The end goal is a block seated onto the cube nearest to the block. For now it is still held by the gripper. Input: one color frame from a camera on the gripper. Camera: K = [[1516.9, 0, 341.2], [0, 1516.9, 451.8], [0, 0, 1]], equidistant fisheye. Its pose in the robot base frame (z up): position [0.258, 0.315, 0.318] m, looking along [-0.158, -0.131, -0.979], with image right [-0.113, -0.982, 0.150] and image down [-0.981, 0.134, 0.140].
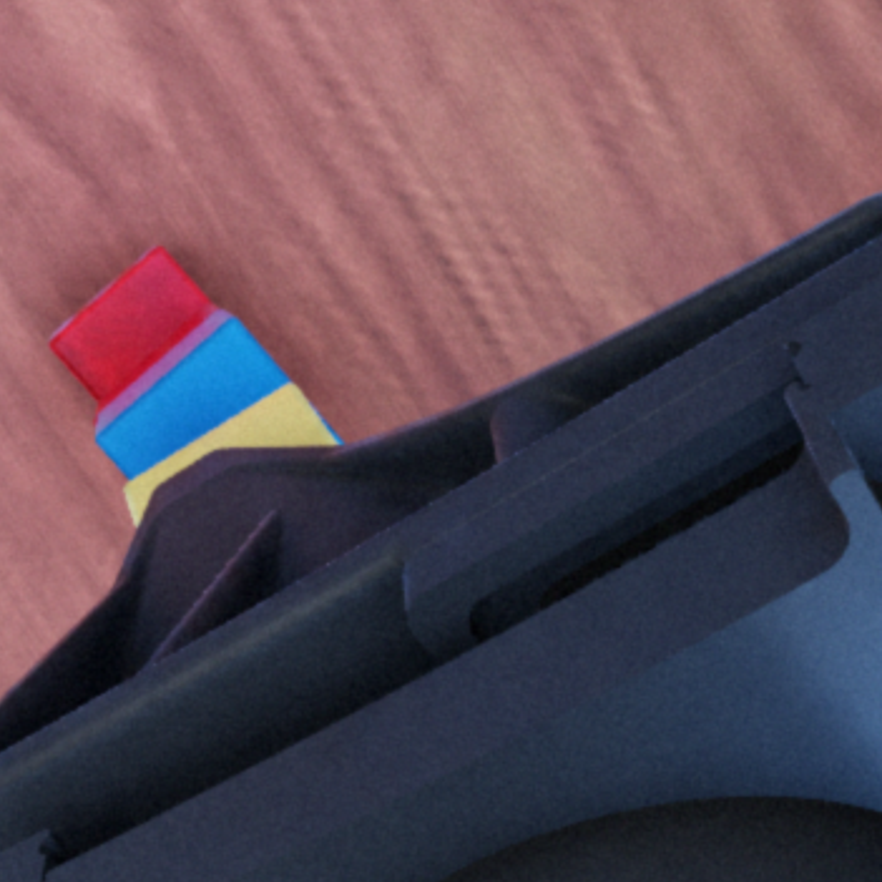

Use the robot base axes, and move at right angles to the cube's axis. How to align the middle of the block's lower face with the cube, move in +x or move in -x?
+x
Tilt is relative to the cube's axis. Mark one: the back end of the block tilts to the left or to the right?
right
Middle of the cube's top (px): [225, 447]
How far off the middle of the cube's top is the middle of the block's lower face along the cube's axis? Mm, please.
Unclear when looking along the axis: about 7 to 31 mm. A side view would help.
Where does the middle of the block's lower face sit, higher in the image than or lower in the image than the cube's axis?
Lower
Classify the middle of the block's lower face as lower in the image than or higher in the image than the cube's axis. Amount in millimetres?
7.8 mm lower
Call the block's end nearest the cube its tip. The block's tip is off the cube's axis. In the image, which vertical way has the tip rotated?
Up
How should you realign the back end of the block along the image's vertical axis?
Tilt it up
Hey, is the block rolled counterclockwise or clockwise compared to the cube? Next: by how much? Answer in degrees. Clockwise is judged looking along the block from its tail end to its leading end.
8 degrees clockwise
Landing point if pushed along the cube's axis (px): [251, 498]
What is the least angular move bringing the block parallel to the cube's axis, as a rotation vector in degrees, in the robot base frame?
[-5, 15, 0]
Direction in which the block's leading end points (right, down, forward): [-0.27, -0.38, 0.89]
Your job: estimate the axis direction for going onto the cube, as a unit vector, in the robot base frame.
[0.00, 0.00, -1.00]
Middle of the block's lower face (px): [258, 510]
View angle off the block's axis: 28 degrees
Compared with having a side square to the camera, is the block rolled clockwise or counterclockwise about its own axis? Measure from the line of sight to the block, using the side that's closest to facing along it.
Counterclockwise
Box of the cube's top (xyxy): [90, 313, 358, 579]
